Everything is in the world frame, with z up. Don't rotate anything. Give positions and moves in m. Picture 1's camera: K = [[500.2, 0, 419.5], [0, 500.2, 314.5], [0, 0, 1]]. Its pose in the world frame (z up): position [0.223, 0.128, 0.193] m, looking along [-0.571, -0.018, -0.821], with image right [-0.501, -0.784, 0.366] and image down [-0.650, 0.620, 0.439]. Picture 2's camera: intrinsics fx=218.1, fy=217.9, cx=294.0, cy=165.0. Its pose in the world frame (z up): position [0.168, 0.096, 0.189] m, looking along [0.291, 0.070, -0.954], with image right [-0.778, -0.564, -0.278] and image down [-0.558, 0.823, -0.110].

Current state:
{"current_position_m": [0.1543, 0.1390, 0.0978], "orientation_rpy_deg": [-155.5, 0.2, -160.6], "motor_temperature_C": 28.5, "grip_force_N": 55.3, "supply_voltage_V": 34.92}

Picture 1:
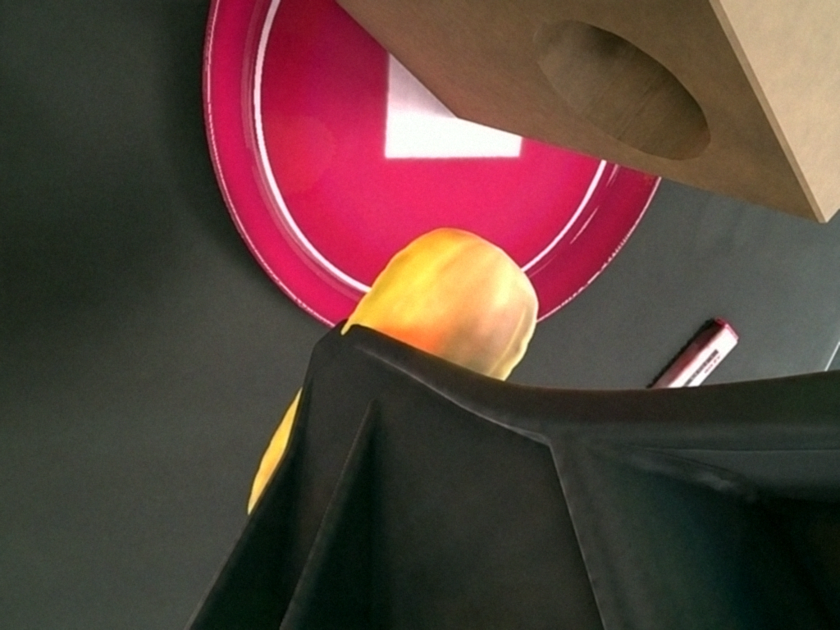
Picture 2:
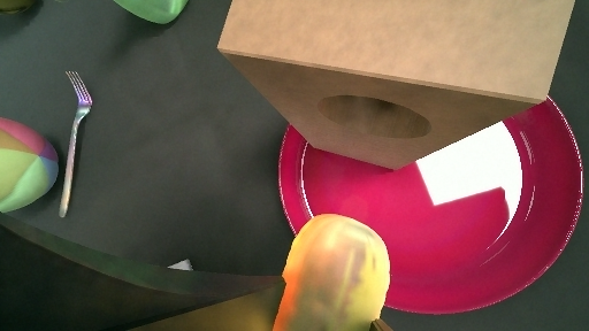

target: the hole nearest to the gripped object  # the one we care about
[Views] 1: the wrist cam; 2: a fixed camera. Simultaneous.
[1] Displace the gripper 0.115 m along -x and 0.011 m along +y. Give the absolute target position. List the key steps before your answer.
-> Now at [0.1543, 0.1390, 0.0978]
Move by [-0.1150, 0.0110, 0.0000]
x: 0.1543 - 0.1150 = 0.0393
y: 0.1390 + 0.0110 = 0.1500
z: 0.0978 + 0.0000 = 0.0978
Final answer: [0.0393, 0.1500, 0.0978]
